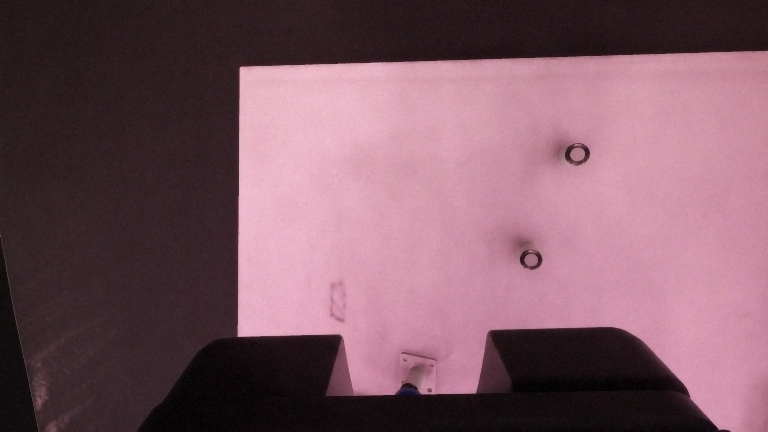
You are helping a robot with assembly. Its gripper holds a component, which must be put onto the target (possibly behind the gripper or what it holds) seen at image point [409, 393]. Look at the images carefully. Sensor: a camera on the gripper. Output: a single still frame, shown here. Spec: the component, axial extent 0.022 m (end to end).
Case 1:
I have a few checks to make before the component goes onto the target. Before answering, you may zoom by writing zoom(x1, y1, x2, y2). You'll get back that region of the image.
zoom(360, 332, 460, 432)
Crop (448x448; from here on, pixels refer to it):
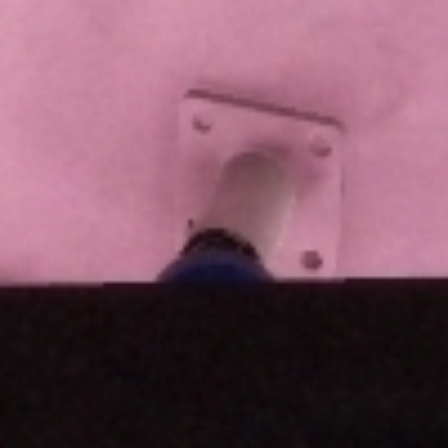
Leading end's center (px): (215, 325)
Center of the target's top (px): (221, 273)
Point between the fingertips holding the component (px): (210, 344)
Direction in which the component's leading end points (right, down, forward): [0.04, 0.07, 1.00]
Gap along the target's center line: 2.2 mm
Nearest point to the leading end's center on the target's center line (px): (215, 286)
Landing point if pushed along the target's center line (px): (221, 311)

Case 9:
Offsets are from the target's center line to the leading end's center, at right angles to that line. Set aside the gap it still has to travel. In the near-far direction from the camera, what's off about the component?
It's too far from the camera.

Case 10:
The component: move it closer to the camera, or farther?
Closer

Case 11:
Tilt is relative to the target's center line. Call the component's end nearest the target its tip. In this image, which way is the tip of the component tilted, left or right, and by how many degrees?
Left, 11 degrees

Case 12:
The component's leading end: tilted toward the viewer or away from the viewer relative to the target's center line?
Away

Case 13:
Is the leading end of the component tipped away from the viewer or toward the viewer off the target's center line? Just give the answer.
Away
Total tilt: 18 degrees
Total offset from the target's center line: 3.8 mm
